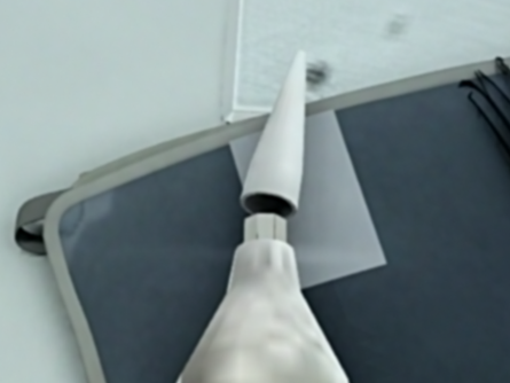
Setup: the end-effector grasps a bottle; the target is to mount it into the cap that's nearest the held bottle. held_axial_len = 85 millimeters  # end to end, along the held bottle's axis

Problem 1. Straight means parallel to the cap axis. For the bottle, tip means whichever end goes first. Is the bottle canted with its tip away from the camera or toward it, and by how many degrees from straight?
Tip away from the camera, 2°

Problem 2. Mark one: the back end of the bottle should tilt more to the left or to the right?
left
